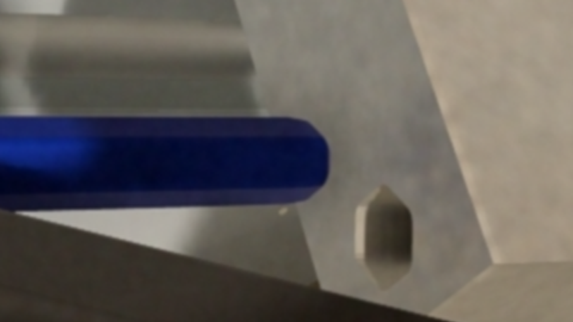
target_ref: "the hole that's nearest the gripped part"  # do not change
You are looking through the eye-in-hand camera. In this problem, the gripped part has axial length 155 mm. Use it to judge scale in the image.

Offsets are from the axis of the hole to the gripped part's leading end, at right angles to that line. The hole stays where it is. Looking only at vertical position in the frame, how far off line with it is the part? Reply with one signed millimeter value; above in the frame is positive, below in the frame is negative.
+6.0 mm
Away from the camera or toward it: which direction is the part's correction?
Toward the camera.
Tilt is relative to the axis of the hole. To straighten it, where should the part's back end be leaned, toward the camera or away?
It should be leaned away from the camera.
